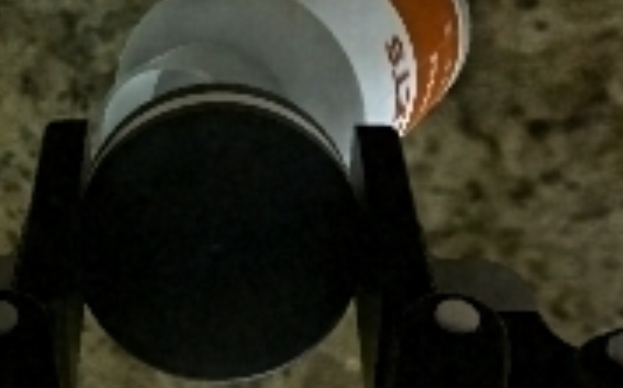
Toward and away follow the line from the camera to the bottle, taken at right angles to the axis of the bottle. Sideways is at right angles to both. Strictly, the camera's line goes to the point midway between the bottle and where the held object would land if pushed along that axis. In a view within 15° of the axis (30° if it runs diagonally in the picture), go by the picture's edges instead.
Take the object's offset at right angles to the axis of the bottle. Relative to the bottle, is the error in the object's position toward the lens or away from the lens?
Toward the lens
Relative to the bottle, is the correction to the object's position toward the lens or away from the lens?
Away from the lens
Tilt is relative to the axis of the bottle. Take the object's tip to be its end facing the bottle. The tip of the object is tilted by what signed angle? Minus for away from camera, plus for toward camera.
-21°
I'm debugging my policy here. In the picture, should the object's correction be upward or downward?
Upward
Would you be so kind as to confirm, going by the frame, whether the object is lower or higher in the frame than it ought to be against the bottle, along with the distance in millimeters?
Lower, 11.3 mm
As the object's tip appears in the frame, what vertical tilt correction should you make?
Tip tilted down
